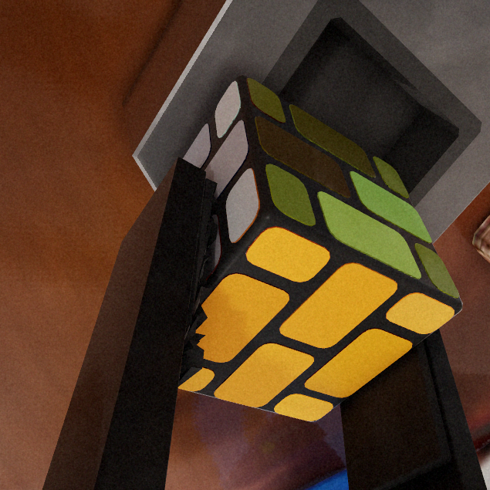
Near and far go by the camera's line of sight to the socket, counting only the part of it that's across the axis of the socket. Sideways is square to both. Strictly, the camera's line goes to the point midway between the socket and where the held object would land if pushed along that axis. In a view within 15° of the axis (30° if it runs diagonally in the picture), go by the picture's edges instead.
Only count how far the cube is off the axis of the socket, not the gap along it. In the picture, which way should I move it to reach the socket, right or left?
right
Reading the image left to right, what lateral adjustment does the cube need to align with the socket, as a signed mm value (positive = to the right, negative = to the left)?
+23 mm
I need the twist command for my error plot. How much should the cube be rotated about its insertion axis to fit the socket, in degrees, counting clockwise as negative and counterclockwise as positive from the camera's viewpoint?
-4.6°
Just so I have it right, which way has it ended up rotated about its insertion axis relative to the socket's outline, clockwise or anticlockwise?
Anticlockwise
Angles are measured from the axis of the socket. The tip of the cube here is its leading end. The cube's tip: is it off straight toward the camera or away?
Toward, by 3.2°.
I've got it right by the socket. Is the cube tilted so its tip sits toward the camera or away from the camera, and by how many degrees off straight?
Tip toward the camera, 3.2°
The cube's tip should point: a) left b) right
a
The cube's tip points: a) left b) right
b
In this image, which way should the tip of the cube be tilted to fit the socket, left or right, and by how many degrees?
Left, 12.6 degrees
